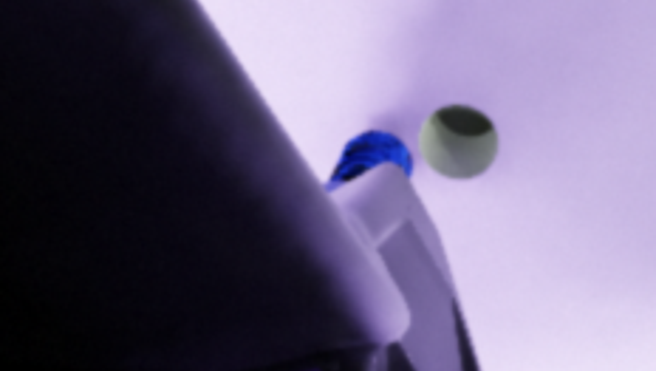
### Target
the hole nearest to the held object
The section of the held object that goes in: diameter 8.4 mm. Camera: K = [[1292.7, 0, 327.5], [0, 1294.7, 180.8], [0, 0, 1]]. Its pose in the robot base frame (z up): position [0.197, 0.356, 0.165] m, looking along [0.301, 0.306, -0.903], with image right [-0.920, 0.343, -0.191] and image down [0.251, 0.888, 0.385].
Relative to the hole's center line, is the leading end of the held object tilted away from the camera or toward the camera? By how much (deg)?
0 degrees

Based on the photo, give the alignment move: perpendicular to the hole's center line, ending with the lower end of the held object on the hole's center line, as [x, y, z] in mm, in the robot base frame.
[-8.9, 1.5, 0.0]

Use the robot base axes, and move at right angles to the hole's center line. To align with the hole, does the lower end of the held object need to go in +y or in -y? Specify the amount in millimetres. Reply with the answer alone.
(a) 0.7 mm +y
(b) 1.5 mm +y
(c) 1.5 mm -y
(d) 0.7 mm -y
b

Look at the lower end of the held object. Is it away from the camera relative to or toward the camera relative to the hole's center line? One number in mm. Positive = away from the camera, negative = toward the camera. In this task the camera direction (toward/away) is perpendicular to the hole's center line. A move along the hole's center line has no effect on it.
4.1

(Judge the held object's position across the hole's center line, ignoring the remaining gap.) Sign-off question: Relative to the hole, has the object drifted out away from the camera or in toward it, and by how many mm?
Out away from the camera, 4.1 mm

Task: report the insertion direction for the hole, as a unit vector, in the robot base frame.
[0.00, 0.00, -1.00]

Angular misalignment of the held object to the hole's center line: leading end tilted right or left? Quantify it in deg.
0 degrees

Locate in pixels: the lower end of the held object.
x=377, y=162

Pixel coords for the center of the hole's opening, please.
x=458, y=142

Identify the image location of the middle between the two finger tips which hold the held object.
x=332, y=218

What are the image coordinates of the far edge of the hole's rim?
x=446, y=176

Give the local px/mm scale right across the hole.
8.7

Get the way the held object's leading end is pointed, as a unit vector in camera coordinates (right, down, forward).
[0.19, -0.39, 0.90]

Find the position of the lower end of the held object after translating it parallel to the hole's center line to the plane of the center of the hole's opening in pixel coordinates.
x=382, y=151

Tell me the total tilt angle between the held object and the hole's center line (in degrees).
0
